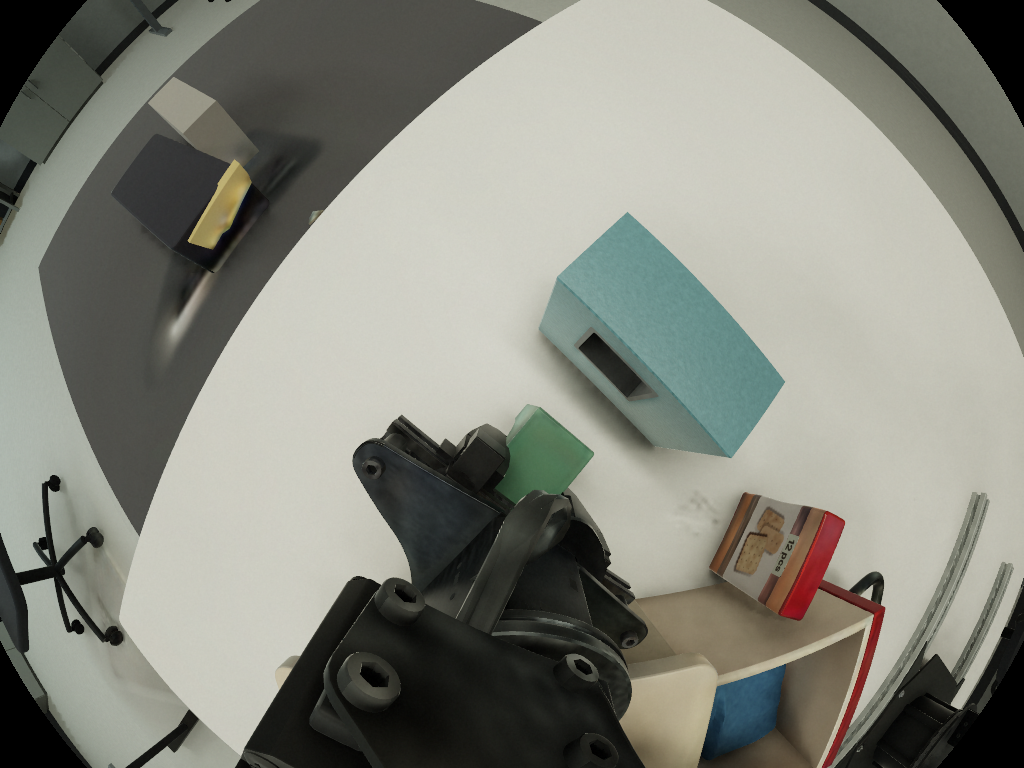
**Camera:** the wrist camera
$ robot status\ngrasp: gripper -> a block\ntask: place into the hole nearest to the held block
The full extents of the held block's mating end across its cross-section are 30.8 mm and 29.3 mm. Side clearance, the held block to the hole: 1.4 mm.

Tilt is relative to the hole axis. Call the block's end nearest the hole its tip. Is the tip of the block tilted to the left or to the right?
The tip is tilted to the left.

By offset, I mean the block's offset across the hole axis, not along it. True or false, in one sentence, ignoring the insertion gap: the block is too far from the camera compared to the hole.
True, it is too far from the camera.

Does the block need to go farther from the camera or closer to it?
Closer to the camera, by 4 mm.
